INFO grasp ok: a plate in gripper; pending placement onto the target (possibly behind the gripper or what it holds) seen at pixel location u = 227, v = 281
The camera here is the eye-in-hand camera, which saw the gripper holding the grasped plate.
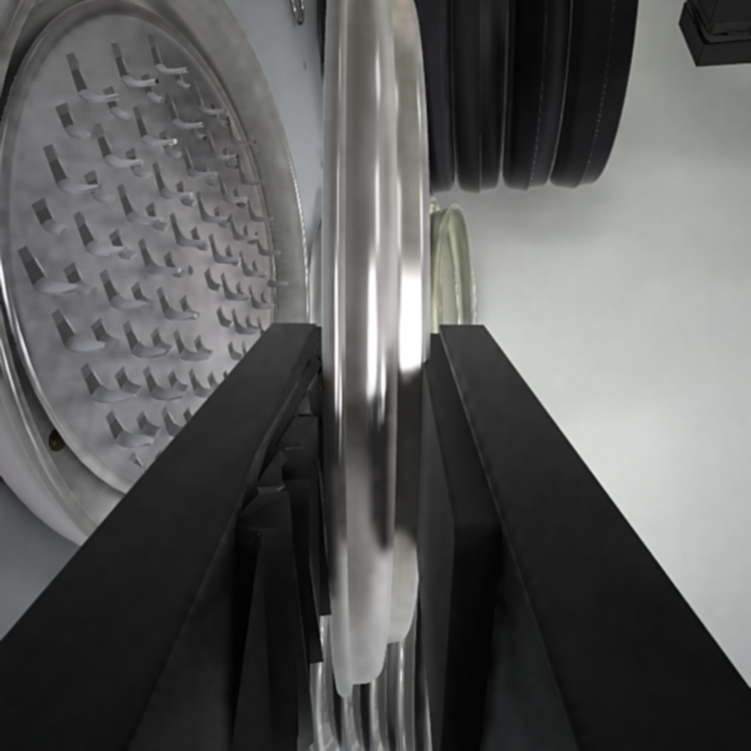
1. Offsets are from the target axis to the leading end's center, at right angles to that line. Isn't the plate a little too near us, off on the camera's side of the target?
Yes
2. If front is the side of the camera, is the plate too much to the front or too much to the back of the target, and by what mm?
Too much to the front, 7.7 mm.
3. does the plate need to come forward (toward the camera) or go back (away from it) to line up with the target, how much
back, 7.7 mm
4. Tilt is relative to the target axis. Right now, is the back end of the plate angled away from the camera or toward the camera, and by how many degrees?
Away from the camera, 12 degrees
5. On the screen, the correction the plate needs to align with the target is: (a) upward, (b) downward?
(a) upward
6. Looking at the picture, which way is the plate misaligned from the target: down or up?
Down
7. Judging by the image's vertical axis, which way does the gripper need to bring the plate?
Up
